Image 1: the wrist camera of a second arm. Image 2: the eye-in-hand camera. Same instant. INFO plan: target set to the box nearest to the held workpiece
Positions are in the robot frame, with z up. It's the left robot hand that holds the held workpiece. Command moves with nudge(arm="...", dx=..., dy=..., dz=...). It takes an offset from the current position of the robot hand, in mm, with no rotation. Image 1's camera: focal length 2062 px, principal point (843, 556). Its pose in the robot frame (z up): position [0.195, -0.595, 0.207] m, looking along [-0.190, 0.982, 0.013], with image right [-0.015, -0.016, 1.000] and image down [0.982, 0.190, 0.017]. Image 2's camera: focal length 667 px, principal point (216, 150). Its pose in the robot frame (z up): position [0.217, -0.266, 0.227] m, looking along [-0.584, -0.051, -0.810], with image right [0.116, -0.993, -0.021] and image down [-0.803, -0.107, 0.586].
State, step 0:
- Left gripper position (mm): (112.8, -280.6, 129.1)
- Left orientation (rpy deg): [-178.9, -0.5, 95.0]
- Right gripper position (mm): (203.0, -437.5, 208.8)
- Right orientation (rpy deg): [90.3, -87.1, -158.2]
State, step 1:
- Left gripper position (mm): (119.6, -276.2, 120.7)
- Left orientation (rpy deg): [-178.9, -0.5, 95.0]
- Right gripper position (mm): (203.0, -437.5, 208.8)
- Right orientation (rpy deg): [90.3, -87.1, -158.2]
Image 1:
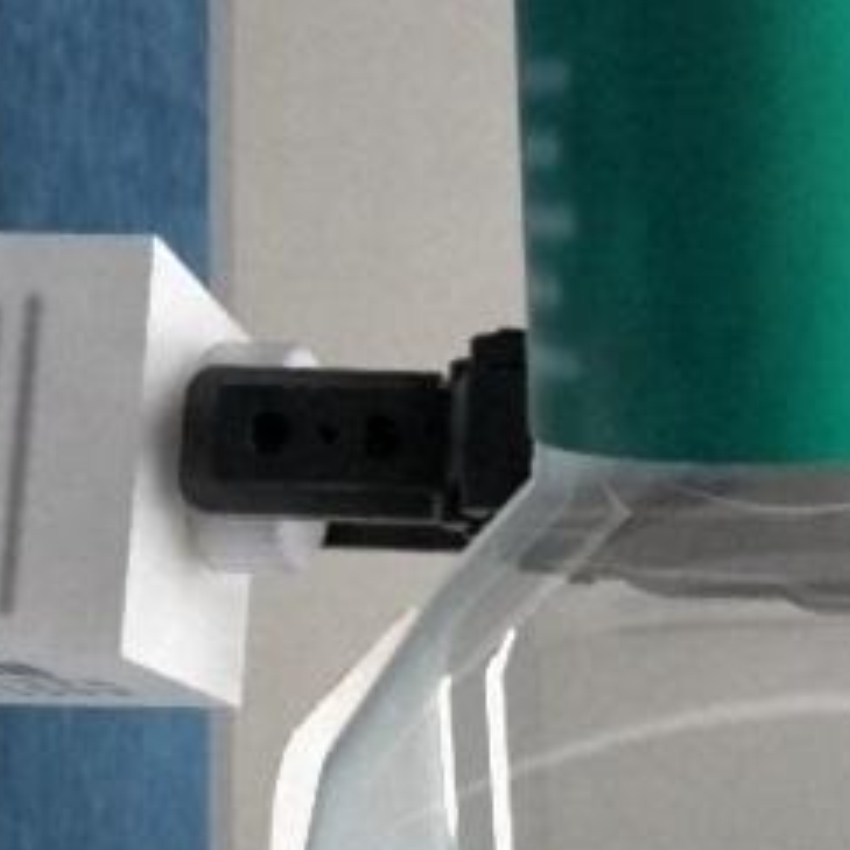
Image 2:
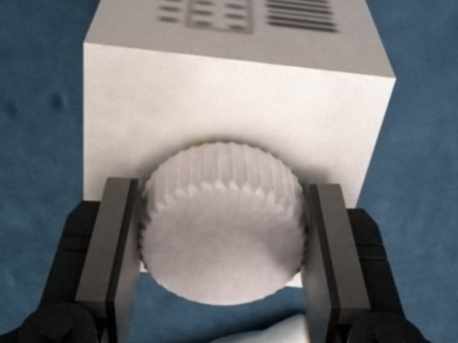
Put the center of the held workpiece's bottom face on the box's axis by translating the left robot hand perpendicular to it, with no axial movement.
nudge(arm="left", dx=5.0, dy=0.8, dz=0.0)
